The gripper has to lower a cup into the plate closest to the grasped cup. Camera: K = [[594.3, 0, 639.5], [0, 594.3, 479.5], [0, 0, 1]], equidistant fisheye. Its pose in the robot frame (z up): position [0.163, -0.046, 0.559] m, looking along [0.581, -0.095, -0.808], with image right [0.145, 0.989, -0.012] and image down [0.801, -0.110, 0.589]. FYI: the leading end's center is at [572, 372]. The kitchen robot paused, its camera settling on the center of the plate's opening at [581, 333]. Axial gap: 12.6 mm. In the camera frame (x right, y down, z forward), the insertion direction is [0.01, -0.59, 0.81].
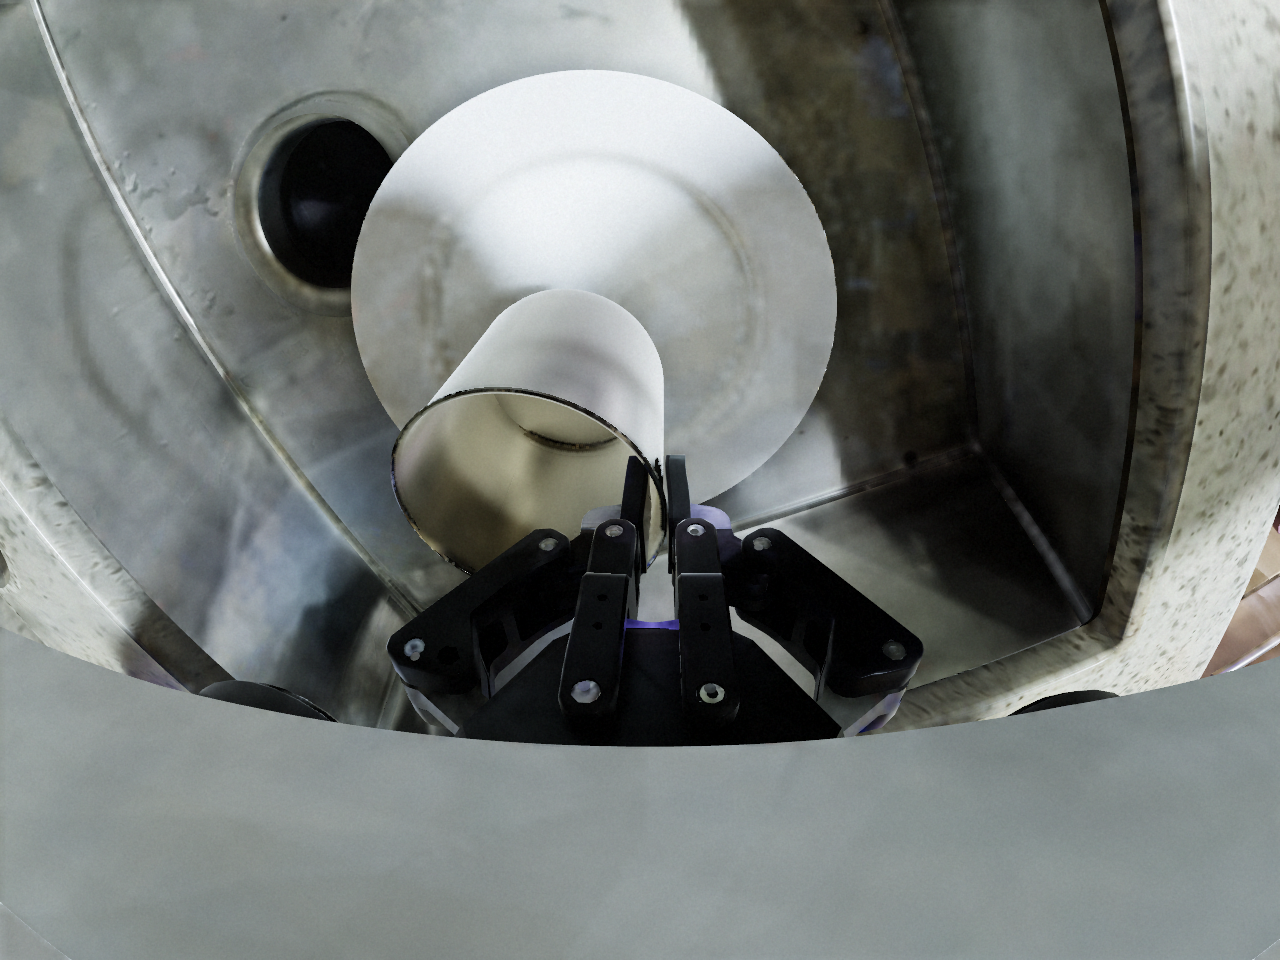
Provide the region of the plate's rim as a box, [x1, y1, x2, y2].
[361, 89, 819, 518]
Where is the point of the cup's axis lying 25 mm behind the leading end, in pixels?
[563, 406]
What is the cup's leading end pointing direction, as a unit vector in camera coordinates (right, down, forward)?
[0.05, -0.68, 0.73]
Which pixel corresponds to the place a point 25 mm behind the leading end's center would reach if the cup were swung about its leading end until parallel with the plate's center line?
[565, 399]
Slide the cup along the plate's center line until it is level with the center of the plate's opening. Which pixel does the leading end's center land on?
[575, 360]
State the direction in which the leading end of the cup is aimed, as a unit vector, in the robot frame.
[-0.12, 0.05, -0.99]
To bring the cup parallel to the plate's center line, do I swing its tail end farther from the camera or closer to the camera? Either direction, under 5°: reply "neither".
Closer
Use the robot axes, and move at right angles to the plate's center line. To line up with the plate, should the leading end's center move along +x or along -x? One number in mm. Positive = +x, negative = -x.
-12
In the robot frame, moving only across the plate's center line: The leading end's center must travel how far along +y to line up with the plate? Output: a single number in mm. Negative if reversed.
5
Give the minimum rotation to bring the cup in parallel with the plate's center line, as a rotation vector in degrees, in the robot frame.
[-3, -7, 0]
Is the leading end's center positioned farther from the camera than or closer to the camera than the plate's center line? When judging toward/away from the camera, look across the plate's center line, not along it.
Farther
